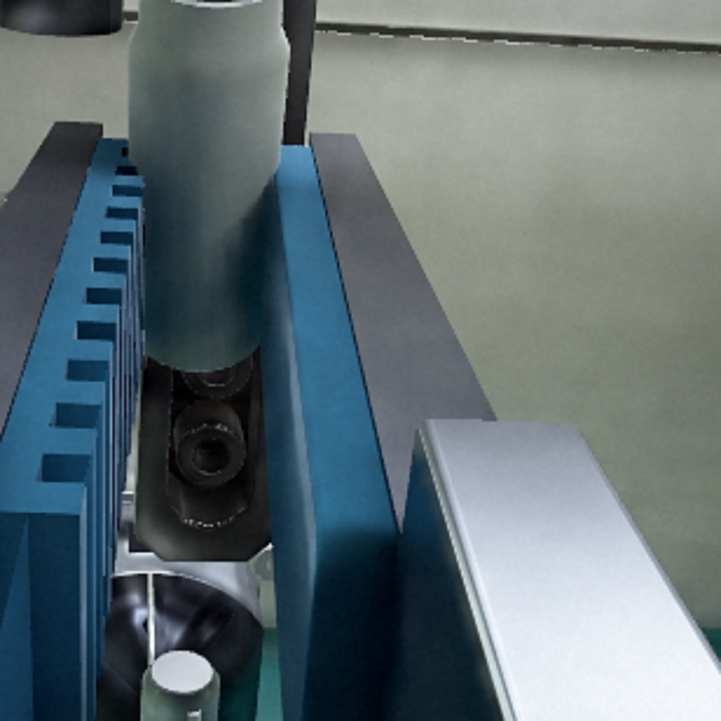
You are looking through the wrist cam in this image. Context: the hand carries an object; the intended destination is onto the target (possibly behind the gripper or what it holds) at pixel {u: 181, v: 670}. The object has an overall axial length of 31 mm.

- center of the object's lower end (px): (197, 328)
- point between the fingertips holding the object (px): (201, 234)
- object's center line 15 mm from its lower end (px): (203, 175)
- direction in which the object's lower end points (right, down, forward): [-0.05, 0.78, 0.62]
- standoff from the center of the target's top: 36.4 mm
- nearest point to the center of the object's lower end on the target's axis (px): (204, 315)
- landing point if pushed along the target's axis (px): (174, 691)

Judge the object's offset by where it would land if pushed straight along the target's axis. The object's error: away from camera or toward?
Toward the camera.

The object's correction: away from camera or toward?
Away from the camera.

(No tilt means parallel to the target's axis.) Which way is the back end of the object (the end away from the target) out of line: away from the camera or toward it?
Toward it

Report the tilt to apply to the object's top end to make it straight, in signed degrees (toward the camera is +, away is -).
-19°
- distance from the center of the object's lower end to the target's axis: 2.9 mm
